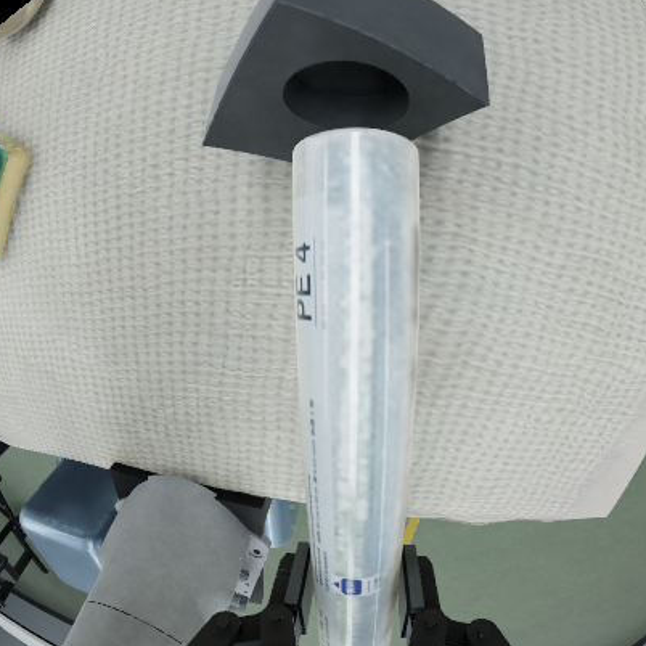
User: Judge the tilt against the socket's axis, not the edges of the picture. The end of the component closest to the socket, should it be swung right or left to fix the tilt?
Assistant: It should be swung right.
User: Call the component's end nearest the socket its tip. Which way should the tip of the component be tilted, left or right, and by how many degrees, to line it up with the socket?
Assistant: Right, 5.8 degrees
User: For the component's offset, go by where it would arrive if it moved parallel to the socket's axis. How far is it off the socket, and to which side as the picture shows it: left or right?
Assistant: 4.5 mm to the right
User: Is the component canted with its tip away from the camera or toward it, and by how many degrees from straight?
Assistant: Tip toward the camera, 9.1°
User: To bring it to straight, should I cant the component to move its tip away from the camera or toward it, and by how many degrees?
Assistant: Tip away from the camera, 9.1°
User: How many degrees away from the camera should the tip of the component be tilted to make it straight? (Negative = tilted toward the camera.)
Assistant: 9.1°
